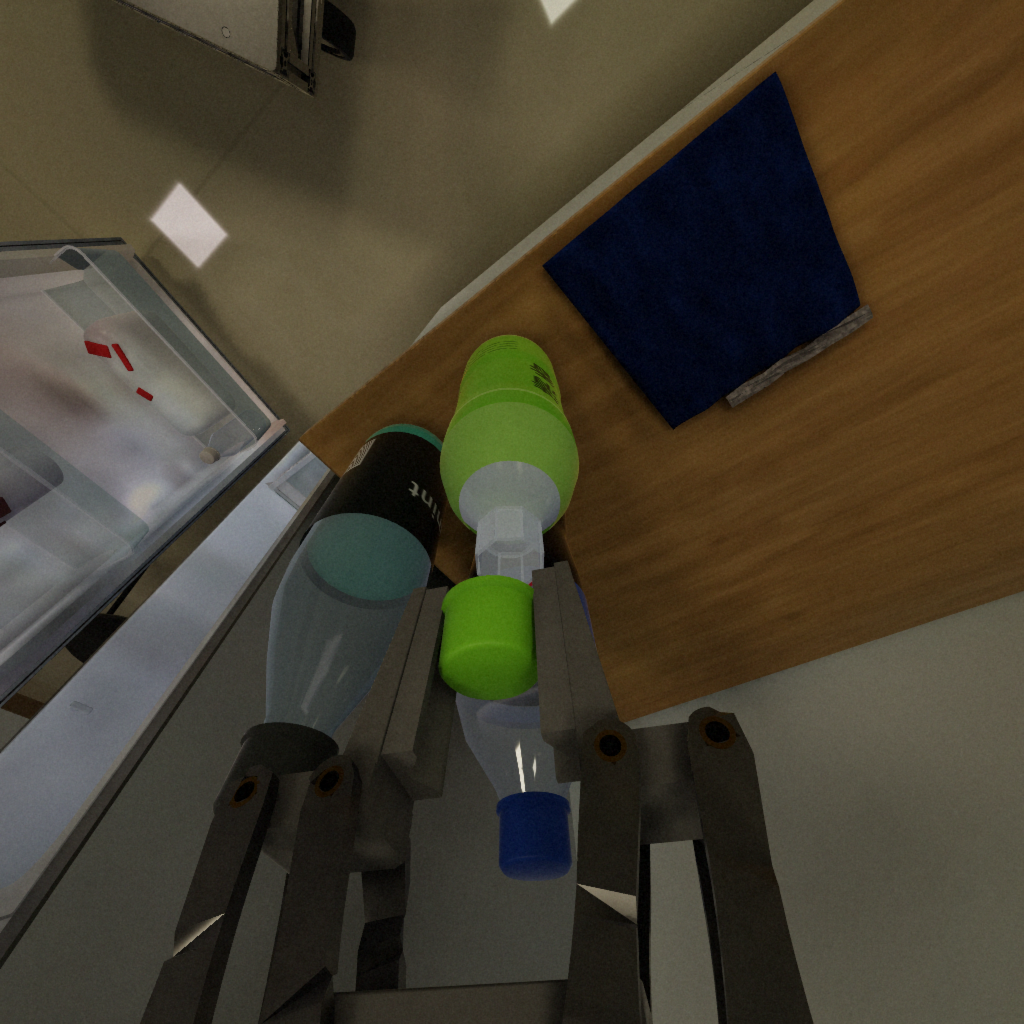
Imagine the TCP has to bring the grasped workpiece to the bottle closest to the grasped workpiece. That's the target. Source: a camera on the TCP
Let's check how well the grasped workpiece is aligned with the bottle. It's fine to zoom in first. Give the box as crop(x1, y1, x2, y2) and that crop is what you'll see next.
crop(350, 500, 580, 730)
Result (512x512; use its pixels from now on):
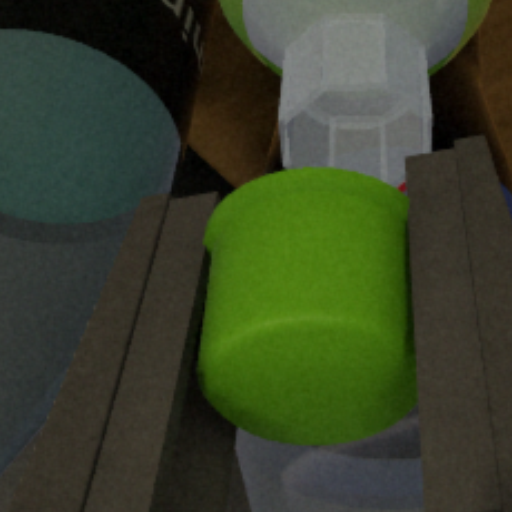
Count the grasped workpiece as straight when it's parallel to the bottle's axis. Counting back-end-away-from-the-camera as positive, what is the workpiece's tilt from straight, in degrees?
1.8 degrees
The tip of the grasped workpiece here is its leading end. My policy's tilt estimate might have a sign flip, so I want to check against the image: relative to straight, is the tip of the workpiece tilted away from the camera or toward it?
The tip is tilted toward the camera.
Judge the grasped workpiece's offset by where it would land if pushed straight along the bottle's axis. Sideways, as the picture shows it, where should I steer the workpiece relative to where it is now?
Further right
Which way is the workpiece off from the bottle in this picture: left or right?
left
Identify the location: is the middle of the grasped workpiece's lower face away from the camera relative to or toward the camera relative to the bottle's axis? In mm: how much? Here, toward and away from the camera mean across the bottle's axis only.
Away, 0.3 mm
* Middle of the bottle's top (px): (356, 142)
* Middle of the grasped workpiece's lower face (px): (317, 246)
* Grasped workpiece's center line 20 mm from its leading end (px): (315, 370)
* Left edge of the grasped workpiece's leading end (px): (203, 246)
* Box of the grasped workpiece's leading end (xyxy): [204, 167, 429, 314]
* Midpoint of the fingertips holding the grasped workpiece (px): (326, 229)
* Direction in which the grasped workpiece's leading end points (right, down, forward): [-0.02, -0.60, 0.80]
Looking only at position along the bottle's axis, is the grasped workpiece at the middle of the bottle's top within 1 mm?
No
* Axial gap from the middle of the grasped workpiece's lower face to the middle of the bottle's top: 22.0 mm
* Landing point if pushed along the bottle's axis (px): (321, 143)
